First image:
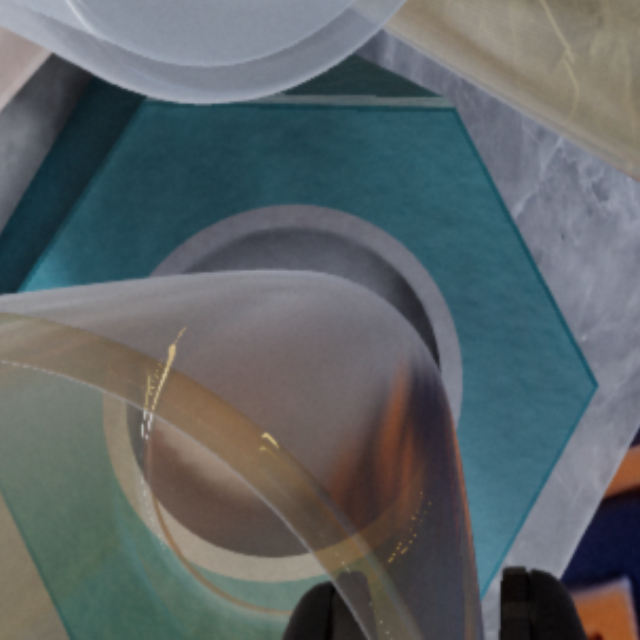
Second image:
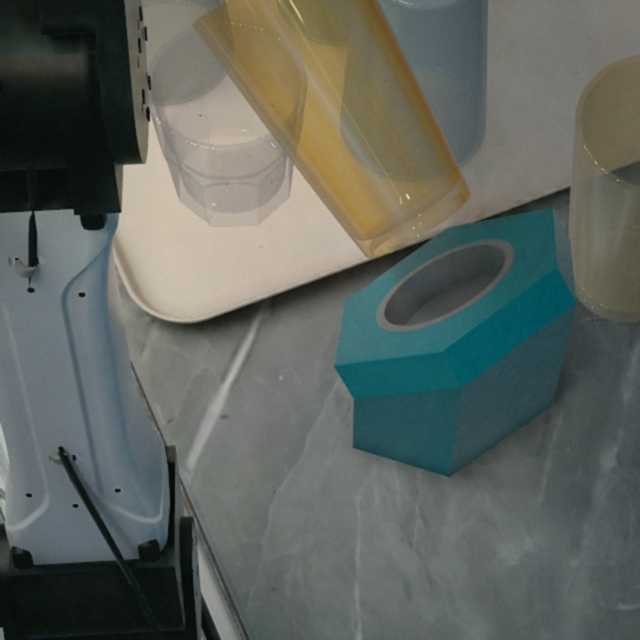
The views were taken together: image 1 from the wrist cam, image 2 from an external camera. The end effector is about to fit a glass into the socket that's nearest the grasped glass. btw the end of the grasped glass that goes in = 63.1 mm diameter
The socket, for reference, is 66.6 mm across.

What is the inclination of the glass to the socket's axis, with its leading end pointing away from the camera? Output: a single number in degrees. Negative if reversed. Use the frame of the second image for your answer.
-13
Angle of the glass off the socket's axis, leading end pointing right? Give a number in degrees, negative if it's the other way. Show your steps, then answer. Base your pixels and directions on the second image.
Leading end at [419, 226]
50 mm back along its center line: [365, 139]
If it were straight, that would be at [371, 140]
The difference has a component of 4.2 px left
At about 2.1 px/mm, that's 4.2 / 2.1 = 2.0 mm
Its tail end leans asin(2.0 / 50) = 2° that way, so its leading end points right
Answer: 2
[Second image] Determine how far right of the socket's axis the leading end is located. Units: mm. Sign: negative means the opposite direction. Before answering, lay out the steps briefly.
Leading end at [419, 226], socket at [444, 284]
Gap along the axis ≈ 32.8 mm
Pushed straight in, it lands at [450, 281]
Its miss has a component of 6.8 px right
Scale that way ≈ 2.04 px/mm
Offset = 6.8 / 2.04 = 3.3 mm
Answer: 3.3
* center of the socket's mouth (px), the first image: [286, 388]
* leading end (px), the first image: [294, 441]
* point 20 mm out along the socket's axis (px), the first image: [282, 426]
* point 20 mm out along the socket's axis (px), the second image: [425, 251]
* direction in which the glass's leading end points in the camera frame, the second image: [0.53, 0.83, 0.16]
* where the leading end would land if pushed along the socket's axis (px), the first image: [299, 378]
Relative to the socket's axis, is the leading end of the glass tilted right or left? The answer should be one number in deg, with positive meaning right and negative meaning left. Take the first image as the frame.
11
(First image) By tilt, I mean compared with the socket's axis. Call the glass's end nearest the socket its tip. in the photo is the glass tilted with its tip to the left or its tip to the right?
right
